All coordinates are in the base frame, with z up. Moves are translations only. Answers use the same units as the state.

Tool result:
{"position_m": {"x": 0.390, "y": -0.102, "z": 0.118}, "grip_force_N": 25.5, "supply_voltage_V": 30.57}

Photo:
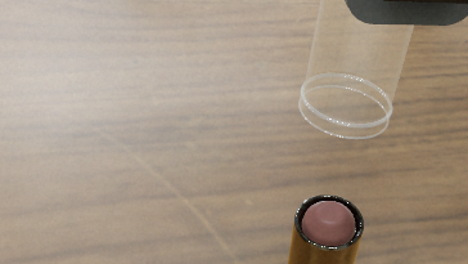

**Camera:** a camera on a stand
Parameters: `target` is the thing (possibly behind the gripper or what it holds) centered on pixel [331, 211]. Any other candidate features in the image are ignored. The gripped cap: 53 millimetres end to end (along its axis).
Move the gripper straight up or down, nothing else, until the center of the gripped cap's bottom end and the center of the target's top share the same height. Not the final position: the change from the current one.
{"x": 0.000, "y": 0.000, "z": -0.021}
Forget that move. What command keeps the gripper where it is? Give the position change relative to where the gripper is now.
{"x": 0.000, "y": 0.000, "z": 0.000}
